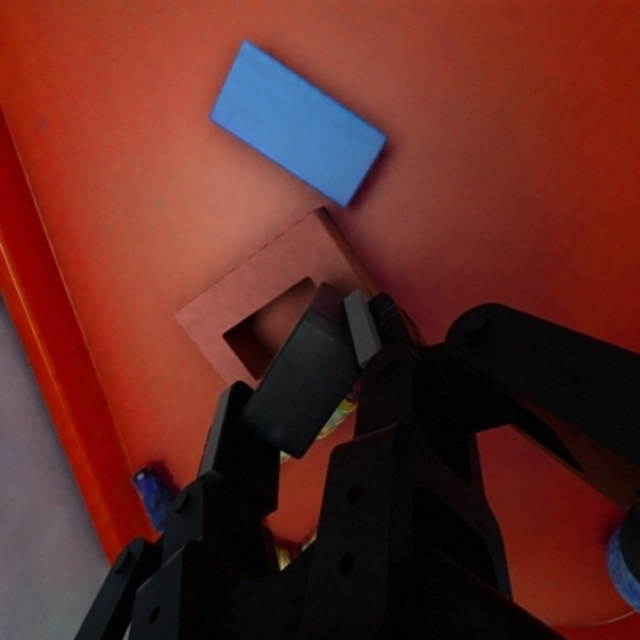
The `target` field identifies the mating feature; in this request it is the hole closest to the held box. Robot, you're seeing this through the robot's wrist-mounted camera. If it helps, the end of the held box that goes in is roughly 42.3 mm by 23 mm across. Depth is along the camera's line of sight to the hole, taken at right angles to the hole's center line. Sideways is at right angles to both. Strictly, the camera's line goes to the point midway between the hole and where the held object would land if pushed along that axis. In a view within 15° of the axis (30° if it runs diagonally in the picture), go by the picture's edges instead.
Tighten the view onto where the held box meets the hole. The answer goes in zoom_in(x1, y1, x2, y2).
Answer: zoom_in(100, 110, 490, 500)
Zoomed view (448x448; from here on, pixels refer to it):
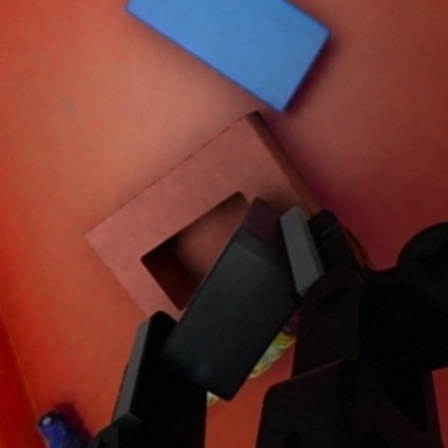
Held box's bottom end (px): [253, 265]
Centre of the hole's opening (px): [208, 254]
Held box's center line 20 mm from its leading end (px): [244, 288]
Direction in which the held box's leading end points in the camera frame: [0.13, -0.27, 0.95]
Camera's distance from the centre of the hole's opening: 16.3 cm
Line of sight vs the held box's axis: 20°
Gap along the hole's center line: 3.1 mm
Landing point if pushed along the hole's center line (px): [254, 262]
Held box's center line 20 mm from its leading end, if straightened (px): [243, 290]
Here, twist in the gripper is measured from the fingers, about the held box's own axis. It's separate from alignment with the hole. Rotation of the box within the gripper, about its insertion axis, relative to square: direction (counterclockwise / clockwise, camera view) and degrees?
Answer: counterclockwise, 20°
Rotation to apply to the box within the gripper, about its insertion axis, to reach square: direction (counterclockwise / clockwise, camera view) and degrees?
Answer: clockwise, 20°
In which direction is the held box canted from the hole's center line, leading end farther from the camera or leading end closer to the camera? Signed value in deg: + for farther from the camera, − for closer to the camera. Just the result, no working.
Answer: 2
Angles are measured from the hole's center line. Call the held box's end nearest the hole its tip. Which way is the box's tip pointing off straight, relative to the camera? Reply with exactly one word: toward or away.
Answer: away
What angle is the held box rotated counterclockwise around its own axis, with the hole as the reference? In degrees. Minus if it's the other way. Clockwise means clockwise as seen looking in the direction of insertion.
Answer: 24
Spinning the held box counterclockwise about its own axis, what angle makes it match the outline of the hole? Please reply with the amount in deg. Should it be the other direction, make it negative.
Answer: -24
